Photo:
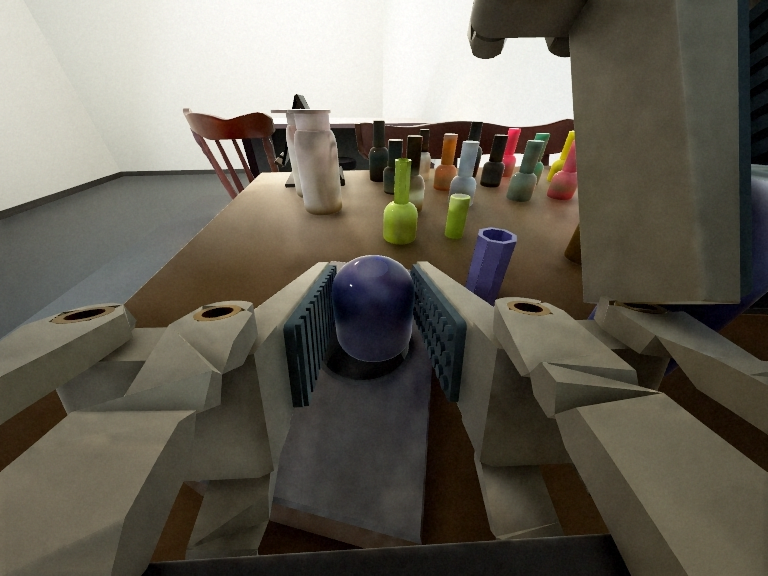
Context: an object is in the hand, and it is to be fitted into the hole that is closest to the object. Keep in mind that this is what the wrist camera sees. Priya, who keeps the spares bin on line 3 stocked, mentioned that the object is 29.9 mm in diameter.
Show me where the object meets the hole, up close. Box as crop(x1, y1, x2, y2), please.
crop(270, 240, 470, 440)
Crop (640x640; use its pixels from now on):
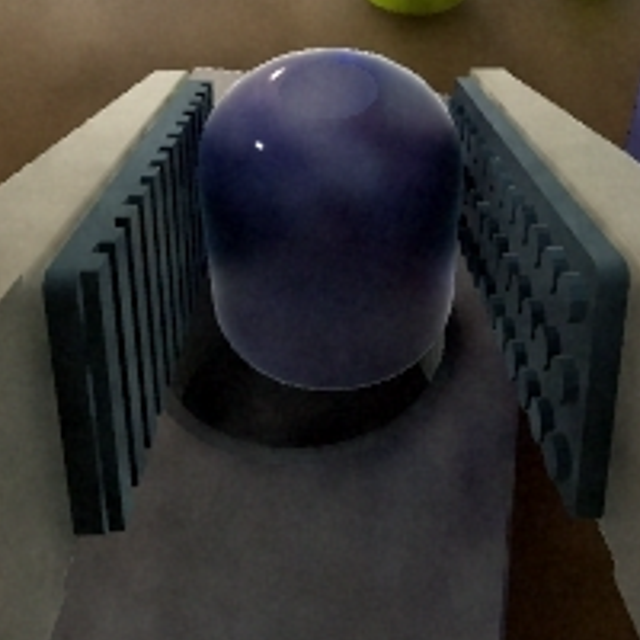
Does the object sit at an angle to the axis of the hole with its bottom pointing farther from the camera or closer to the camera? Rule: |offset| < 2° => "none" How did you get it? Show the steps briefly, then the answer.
Bottom at (334, 295)
30 mm back along its center line: (329, 108)
If it were straight, that would be at (330, 96)
The difference has a component of 10.9 px closer to the camera
At about 5.21 px/mm, that's 10.9 / 5.21 = 2.1 mm
Its top leans asin(2.1 / 30) = 4° that way, so its bottom points farther from the camera
Answer: farther
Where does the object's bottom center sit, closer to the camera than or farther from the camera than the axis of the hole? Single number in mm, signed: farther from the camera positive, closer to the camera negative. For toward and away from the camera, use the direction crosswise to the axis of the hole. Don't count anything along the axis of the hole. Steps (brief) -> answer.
Bottom at (334, 295), hole at (302, 322)
Gap along the axis ≈ 0.9 mm
Pushed straight in, it lands at (334, 300)
Its miss has a component of 19.7 px farther from the camera
Scale that way ≈ 5.94 px/mm
Offset = 19.7 / 5.94 = 3.3 mm
Answer: 3.3
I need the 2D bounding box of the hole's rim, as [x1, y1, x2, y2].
[157, 227, 444, 448]
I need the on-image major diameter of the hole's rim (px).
289
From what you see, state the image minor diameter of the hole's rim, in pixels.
219
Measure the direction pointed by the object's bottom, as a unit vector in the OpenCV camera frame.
[-0.01, 0.76, 0.65]
